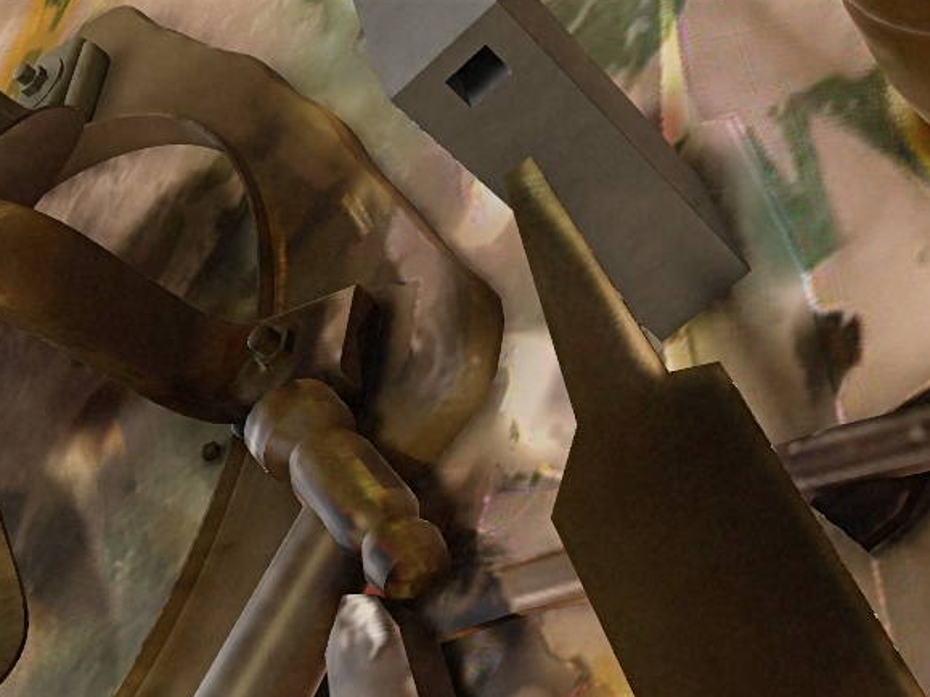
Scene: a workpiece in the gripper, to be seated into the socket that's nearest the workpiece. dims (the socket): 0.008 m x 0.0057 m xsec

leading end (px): [524, 177]
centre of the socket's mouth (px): [478, 77]
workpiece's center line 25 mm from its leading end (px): [574, 285]
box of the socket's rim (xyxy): [444, 44, 512, 108]
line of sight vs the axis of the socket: 31 degrees
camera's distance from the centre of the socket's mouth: 20.5 cm
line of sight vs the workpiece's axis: 34 degrees
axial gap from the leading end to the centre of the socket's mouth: 19 mm
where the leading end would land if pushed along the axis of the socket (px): [493, 104]

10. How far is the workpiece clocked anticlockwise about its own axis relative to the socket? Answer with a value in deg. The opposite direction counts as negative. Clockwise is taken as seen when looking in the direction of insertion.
-10

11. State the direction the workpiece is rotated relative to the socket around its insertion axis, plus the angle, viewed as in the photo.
clockwise, 10°

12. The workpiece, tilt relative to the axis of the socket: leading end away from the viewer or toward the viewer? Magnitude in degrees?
away, 1 degree

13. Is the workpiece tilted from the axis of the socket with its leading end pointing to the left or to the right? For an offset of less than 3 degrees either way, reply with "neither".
neither

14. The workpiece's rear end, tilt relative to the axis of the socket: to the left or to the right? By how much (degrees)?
right, 1 degree

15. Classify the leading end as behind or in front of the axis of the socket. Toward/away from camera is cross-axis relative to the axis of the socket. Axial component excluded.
behind

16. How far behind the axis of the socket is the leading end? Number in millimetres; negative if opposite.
5
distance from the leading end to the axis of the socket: 5 mm
